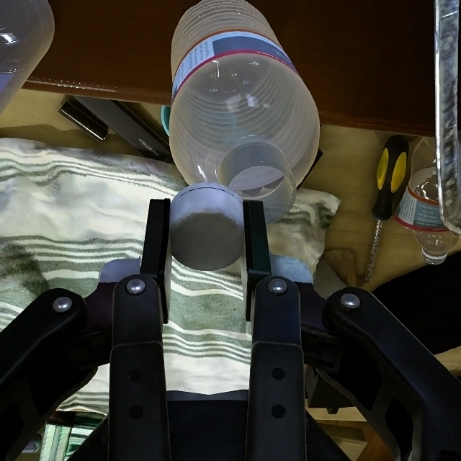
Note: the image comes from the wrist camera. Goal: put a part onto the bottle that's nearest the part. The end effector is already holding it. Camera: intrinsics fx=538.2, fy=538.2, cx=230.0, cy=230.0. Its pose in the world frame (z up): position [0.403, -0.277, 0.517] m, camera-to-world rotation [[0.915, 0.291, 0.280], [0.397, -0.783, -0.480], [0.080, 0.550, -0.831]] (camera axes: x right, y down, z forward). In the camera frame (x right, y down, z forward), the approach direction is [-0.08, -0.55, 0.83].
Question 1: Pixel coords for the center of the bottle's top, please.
[259, 195]

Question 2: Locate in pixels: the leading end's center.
[207, 214]

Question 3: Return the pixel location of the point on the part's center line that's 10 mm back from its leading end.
[206, 232]

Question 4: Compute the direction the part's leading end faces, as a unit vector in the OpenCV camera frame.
[-0.02, -0.58, 0.81]

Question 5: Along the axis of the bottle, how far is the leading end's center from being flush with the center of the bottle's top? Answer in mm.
3 mm

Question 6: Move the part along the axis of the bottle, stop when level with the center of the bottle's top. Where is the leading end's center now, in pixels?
[206, 209]

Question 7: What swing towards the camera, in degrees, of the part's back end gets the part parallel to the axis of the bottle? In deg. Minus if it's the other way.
+2

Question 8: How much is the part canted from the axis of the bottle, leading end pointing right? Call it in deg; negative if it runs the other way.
+4

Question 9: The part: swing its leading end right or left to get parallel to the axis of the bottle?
left

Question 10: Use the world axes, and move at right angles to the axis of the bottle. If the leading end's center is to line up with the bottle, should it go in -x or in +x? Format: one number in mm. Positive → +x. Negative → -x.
+15

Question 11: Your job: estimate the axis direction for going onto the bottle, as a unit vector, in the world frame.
[0.00, 0.00, -1.00]

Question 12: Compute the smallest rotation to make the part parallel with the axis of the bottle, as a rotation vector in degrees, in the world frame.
[-3, 2, 0]

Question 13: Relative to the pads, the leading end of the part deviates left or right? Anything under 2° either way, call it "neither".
neither

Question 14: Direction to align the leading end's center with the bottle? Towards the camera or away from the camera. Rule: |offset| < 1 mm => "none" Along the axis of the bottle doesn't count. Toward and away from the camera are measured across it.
towards

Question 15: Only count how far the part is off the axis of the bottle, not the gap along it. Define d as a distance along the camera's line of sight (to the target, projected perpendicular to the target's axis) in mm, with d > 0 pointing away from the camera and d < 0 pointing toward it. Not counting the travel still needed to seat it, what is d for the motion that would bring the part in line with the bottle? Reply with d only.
-2

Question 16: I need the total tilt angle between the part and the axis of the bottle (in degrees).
4
